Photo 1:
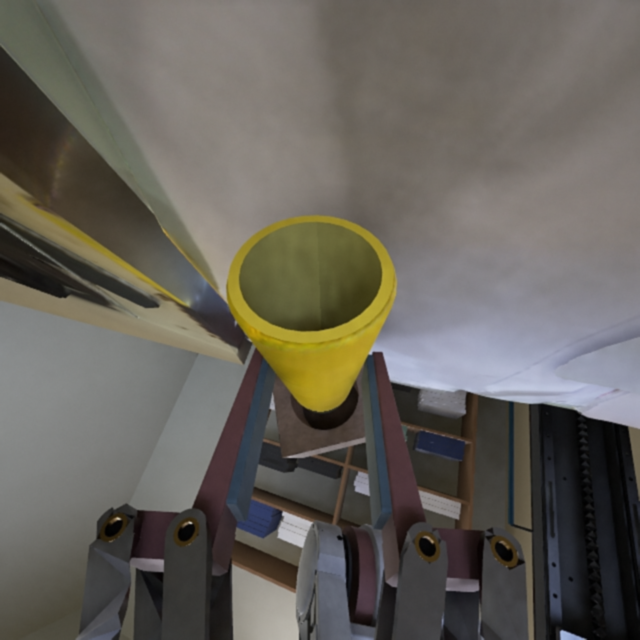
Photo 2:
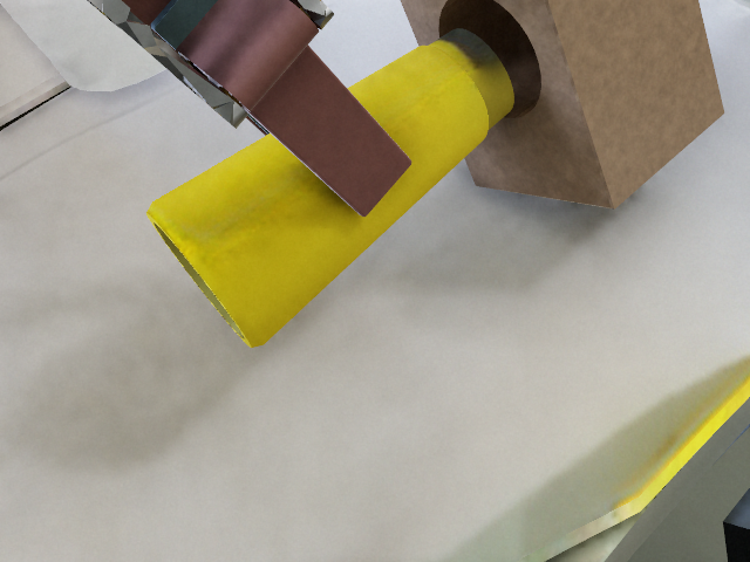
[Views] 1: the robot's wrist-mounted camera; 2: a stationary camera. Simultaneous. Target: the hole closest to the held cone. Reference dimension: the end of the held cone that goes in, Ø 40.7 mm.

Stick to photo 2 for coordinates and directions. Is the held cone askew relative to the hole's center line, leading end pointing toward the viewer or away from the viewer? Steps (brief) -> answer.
If it were straight, the held cone would be seen about 55° from end-on
It's seen about 64° from end-on
Its tail end leans 64 - 55 = 9° away from the viewer, so its leading end points toward the viewer
Answer: toward
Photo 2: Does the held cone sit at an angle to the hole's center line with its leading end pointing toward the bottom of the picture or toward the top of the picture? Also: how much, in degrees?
up, 1 degree
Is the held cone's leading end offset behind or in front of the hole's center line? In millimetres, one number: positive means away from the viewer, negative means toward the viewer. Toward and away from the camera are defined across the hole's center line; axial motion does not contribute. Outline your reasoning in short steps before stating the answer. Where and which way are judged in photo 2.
Photo 2: leading end at (479, 72), hole at (487, 57)
Photo 1: leading end at (321, 387), hole at (323, 393)
Let g be the gap along the axis, d the offset away from photo 2's camera, and s the offset downward in photo 2
s ≈ 2.4 mm
In photo 2 it looks 4.8 mm out along the axis: 0.81 g + 0.58 d = 4.8
In photo 1 it looks 0.6 mm across the axis (right is positive): 1.0 d - 0.01 s = 0.6
Solving: g = 5.5 mm, d = 0.6 mm
Answer: 0.6
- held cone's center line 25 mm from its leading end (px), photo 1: (320, 373)
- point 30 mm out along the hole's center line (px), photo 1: (316, 382)
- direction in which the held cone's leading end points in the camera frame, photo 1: [0.04, 0.52, 0.85]
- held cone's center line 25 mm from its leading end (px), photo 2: (421, 115)
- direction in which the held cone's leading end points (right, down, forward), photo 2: [0.77, -0.61, 0.21]
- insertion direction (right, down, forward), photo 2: [0.73, -0.58, 0.36]
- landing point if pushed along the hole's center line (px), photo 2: (490, 64)
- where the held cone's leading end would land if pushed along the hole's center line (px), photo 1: (322, 389)
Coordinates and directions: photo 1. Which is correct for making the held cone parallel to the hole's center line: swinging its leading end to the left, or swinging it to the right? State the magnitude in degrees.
right, 6 degrees
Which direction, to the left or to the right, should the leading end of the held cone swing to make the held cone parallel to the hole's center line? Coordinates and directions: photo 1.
right
